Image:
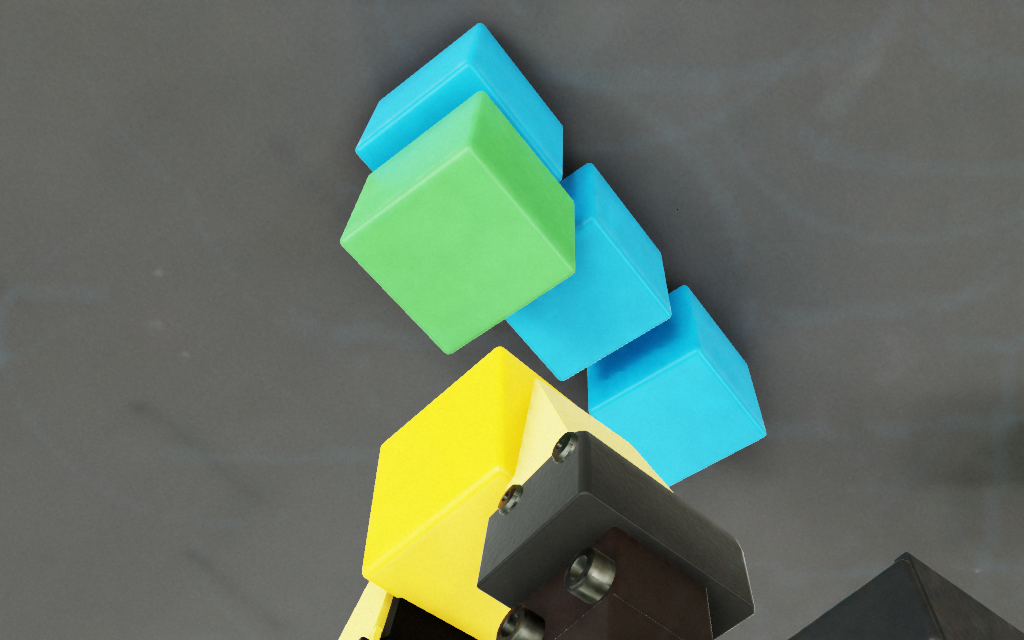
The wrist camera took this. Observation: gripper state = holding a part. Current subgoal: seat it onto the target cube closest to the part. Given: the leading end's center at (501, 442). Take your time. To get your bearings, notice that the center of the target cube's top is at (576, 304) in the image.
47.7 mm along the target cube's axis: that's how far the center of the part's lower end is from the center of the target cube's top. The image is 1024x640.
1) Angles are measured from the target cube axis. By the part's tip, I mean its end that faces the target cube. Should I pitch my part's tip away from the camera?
Yes.

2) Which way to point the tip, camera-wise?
Away from the camera.

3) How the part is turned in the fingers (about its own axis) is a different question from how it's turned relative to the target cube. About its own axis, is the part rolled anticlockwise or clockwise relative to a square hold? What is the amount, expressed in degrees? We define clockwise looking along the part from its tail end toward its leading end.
clockwise, 7°

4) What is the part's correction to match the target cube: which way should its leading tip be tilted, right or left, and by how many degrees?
Right, 4 degrees

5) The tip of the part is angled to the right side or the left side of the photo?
It is angled to the left side.

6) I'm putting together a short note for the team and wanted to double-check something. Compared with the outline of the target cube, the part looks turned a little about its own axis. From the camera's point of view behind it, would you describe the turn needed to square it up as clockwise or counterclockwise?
Clockwise

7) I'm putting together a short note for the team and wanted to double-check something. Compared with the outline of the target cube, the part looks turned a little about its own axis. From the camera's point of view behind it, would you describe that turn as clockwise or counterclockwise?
Counterclockwise

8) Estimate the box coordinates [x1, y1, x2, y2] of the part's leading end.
[378, 341, 624, 530]

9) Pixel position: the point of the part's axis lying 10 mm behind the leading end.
(501, 482)

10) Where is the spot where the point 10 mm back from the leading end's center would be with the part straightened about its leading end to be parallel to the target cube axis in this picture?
(498, 480)

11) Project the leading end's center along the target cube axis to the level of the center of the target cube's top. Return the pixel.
(514, 302)

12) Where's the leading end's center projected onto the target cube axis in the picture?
(578, 445)
